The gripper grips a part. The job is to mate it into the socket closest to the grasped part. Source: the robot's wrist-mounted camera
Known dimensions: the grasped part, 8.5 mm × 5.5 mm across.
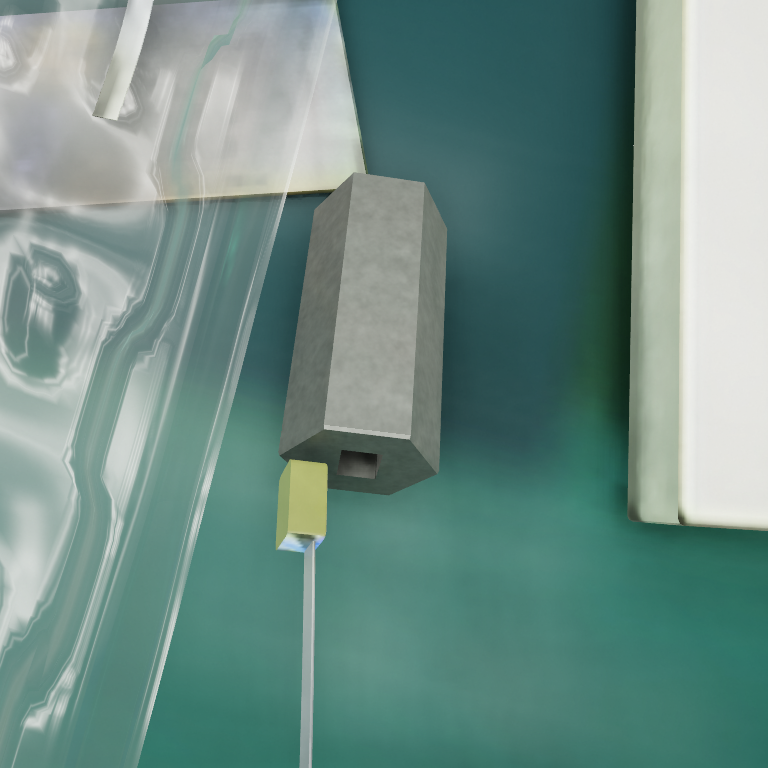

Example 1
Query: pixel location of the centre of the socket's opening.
(359, 464)
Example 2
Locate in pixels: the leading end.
(303, 470)
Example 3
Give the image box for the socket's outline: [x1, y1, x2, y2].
[336, 449, 383, 479]
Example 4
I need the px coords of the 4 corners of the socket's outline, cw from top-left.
(341, 449), (383, 454), (375, 479), (336, 474)
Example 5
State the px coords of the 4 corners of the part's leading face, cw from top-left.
(291, 456), (328, 461), (314, 482), (279, 478)
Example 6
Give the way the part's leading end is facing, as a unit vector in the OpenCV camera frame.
[-0.01, -0.87, 0.49]
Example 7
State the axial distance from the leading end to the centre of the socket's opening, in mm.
3
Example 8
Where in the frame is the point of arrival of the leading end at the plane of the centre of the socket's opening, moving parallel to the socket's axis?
(305, 450)
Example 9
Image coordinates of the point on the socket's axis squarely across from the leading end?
(357, 484)
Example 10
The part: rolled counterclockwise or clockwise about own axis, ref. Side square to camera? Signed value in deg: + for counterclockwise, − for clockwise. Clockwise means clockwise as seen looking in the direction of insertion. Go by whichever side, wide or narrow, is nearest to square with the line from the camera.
-12
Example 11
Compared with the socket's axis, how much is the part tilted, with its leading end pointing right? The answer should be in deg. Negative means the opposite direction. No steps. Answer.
-5
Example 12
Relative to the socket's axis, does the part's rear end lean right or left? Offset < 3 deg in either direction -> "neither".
right
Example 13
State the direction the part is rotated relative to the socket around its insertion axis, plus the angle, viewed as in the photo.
clockwise, 11°
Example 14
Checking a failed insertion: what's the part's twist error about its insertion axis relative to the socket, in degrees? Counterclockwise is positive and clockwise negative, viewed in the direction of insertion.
-11°
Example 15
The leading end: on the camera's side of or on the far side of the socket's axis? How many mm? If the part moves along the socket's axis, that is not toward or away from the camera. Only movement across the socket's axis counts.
3 mm to the camera's side
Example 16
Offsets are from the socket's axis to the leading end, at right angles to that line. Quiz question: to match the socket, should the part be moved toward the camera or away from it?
Away from it
